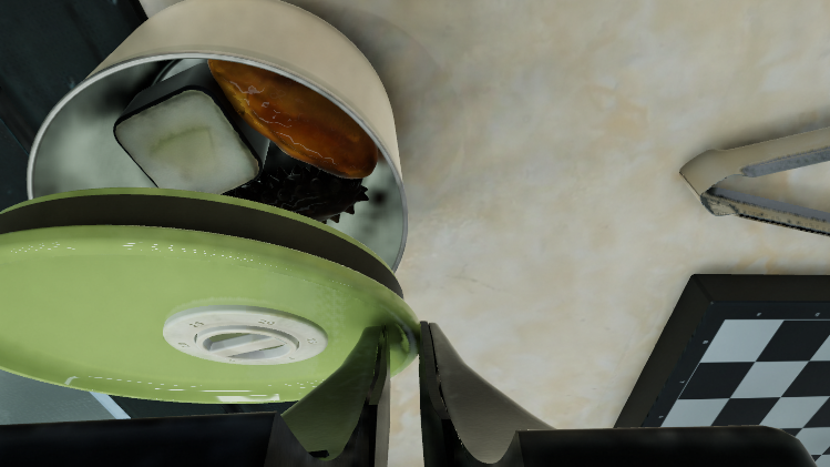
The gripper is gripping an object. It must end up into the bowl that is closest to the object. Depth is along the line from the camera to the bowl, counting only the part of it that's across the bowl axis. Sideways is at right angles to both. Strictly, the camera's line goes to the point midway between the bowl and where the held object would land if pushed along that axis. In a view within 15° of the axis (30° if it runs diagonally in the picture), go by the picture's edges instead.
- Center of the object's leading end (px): (209, 296)
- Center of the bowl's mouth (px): (231, 228)
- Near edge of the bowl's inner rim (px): (281, 73)
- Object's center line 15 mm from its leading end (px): (199, 348)
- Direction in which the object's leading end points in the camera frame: [-0.04, -0.86, 0.51]
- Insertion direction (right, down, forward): [-0.09, -0.60, 0.79]
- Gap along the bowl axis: 31 mm
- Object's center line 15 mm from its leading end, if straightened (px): (196, 337)
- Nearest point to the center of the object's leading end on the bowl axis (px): (210, 294)
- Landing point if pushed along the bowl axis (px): (231, 229)
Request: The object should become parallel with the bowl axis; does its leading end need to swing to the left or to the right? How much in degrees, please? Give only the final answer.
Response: Right, 7°
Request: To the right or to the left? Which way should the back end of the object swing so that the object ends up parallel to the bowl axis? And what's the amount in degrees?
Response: Left, 7°
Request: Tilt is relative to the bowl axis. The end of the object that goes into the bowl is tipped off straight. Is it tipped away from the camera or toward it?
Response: toward
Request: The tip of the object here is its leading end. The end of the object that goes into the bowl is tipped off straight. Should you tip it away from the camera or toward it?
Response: away
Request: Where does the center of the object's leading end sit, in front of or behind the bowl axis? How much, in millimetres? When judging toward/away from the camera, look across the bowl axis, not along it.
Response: Behind, 1 mm
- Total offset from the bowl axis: 1 mm
